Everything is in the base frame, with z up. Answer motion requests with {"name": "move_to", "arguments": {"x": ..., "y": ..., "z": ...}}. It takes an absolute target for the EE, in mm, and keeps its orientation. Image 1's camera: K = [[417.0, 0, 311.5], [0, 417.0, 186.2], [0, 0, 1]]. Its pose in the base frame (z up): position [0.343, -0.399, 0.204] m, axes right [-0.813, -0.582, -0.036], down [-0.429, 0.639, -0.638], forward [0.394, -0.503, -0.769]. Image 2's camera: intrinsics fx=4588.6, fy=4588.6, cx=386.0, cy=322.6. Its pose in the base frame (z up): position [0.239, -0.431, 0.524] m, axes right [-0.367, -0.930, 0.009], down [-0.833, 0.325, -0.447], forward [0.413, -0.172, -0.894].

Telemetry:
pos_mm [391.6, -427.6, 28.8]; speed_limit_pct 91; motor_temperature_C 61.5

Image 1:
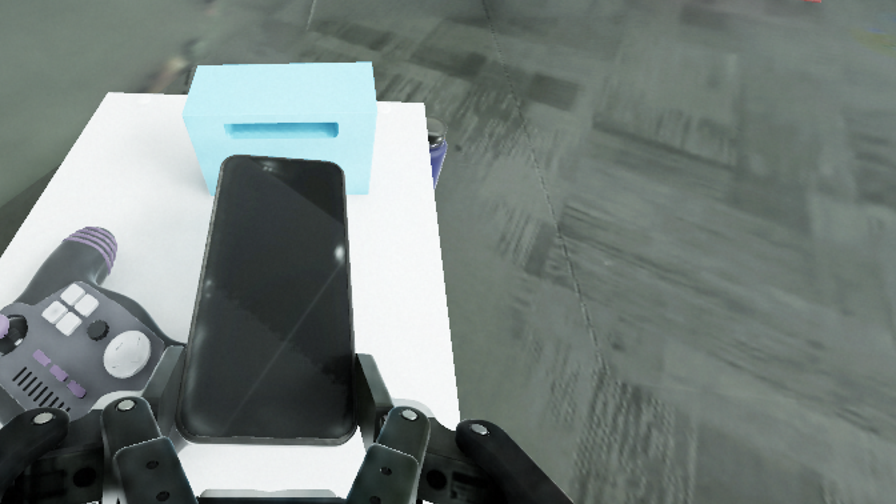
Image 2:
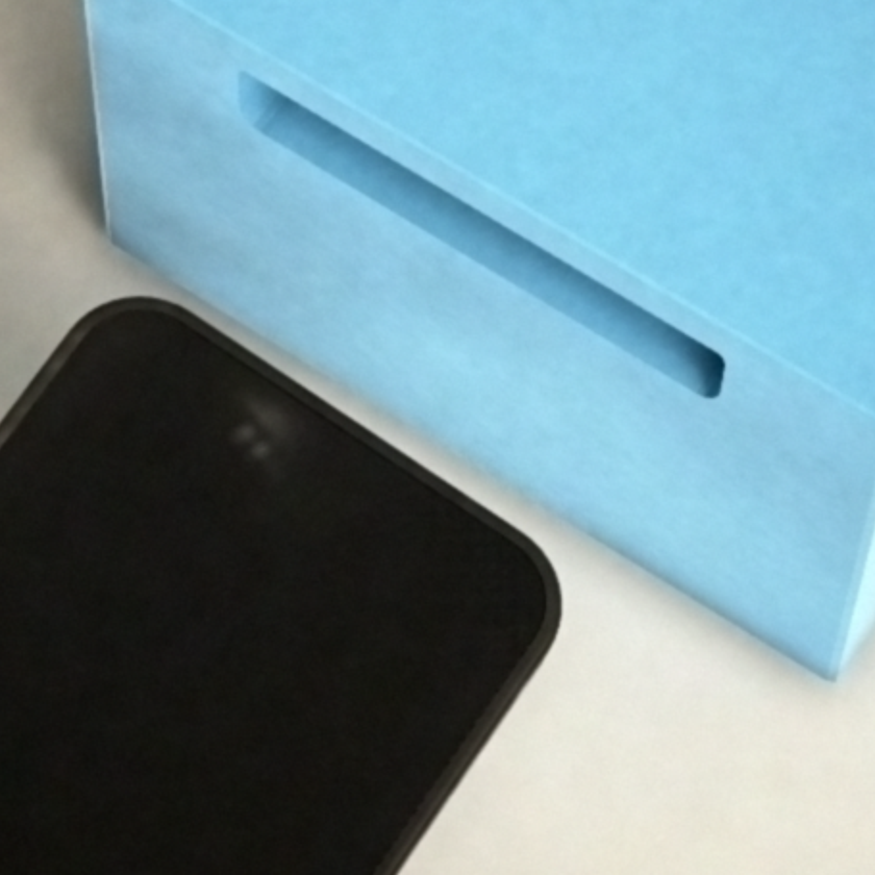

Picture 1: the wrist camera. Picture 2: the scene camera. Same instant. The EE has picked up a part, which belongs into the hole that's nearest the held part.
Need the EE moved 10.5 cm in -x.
{"name": "move_to", "arguments": {"x": 286.6, "y": -427.6, "z": 28.8}}
